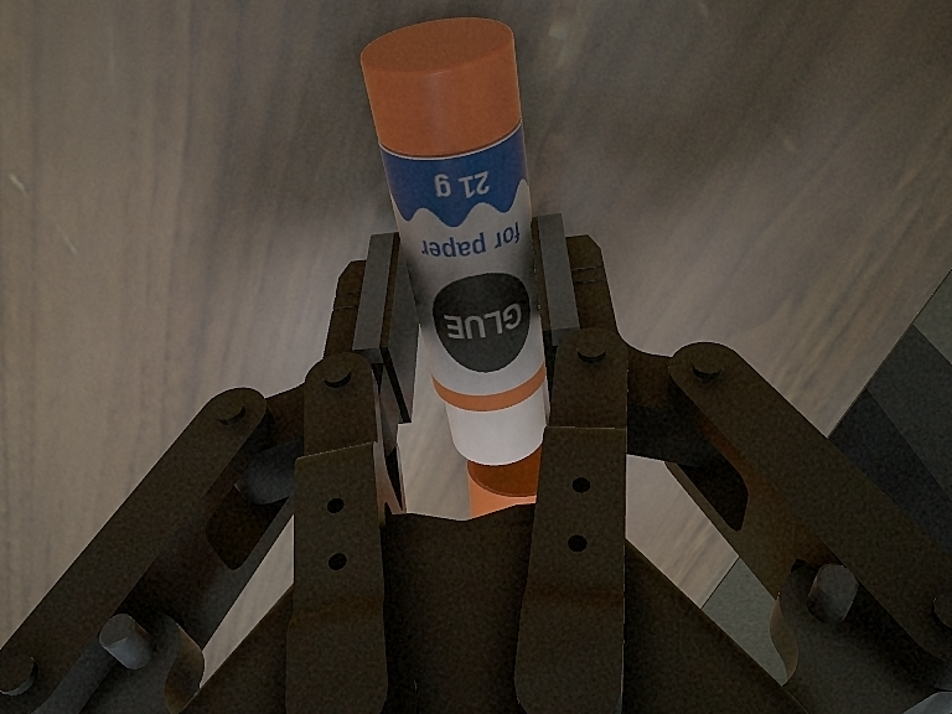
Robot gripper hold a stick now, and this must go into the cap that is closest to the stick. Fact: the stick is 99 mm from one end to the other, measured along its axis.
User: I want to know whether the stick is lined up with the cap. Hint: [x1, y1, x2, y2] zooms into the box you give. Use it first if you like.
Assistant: [260, 90, 750, 580]
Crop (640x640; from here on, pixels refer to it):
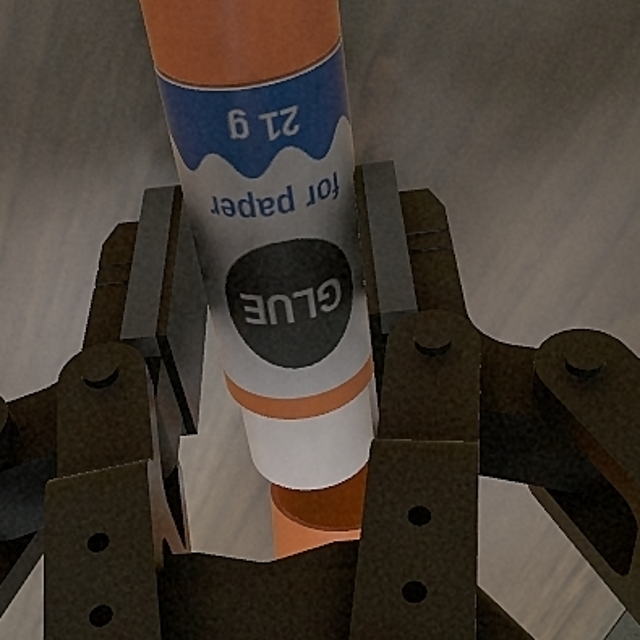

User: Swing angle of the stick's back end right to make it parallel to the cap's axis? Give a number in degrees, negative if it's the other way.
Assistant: +5

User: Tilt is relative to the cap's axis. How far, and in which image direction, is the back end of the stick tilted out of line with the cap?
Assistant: 5° to the left

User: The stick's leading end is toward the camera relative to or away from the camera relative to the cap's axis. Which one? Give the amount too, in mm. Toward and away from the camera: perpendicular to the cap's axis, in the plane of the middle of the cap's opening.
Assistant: toward, 2.8 mm

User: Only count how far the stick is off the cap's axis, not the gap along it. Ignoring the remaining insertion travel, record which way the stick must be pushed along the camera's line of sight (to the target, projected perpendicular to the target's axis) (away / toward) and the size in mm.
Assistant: Away, 2.8 mm

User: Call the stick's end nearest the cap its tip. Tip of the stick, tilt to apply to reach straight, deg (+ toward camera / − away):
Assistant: 9°

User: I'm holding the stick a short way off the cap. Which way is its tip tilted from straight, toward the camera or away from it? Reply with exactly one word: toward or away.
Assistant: away

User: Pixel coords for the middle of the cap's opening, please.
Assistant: x=337, y=486

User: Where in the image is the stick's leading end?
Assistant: x=312, y=443

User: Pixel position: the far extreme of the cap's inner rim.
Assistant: x=335, y=450

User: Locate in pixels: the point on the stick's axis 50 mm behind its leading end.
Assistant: x=278, y=235

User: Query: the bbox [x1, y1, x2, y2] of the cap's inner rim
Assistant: [277, 451, 396, 526]

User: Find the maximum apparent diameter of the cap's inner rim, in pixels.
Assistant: 120 px

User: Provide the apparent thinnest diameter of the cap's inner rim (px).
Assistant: 75 px

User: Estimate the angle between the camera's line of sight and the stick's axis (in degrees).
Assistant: 45°

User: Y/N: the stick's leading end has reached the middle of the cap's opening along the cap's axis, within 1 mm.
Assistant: no

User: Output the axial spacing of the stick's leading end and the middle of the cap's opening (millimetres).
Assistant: 13.3 mm

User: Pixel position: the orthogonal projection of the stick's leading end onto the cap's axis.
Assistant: x=336, y=434

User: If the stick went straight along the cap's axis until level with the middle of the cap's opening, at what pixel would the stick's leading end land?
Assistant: x=313, y=495

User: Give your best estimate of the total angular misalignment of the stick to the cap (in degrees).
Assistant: 10°
